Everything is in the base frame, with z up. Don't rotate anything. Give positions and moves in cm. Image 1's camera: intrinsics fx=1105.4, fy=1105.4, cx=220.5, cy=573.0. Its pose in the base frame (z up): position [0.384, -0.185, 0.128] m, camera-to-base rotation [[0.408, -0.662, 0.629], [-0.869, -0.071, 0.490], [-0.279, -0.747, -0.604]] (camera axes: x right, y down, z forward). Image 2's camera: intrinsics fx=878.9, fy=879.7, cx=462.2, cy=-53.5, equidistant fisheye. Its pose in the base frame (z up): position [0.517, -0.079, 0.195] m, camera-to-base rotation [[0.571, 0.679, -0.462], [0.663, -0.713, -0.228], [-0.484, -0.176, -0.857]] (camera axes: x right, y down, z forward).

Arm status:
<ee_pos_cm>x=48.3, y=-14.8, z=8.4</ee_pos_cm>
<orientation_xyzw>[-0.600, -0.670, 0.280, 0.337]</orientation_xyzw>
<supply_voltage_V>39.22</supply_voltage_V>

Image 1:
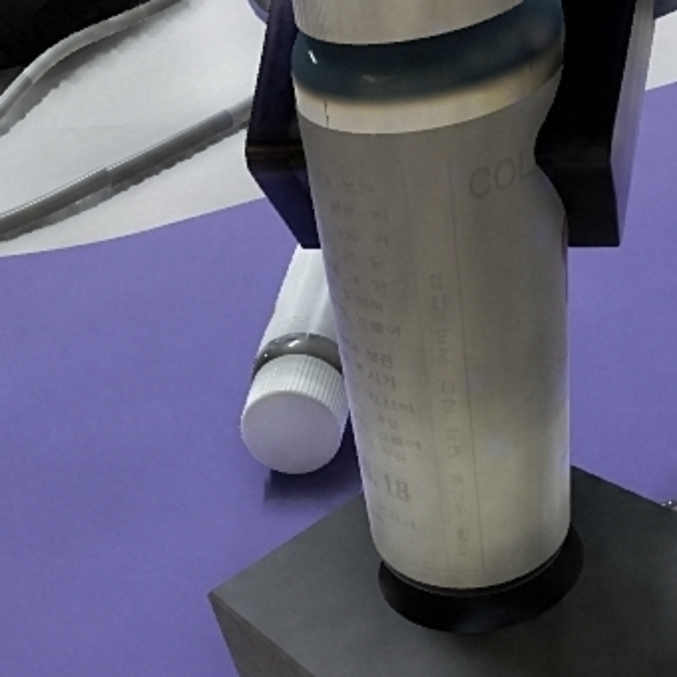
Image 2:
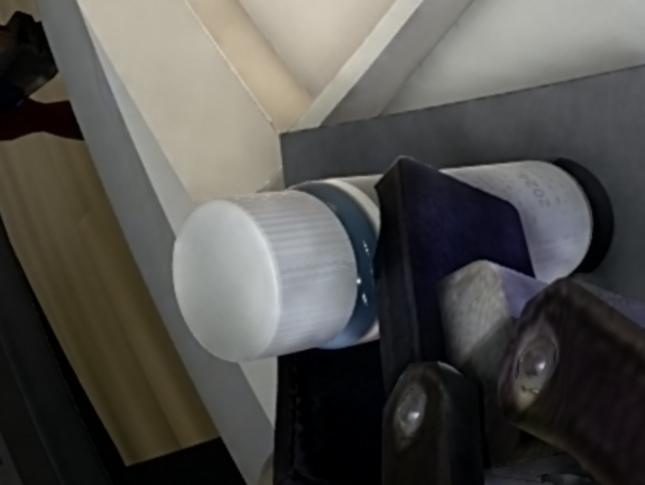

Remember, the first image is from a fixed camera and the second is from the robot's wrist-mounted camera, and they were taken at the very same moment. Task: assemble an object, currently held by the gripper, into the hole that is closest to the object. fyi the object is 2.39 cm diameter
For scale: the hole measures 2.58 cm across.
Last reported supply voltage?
39.22 V

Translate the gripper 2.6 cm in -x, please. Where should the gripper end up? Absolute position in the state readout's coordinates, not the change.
x=45.7, y=-14.8, z=8.4
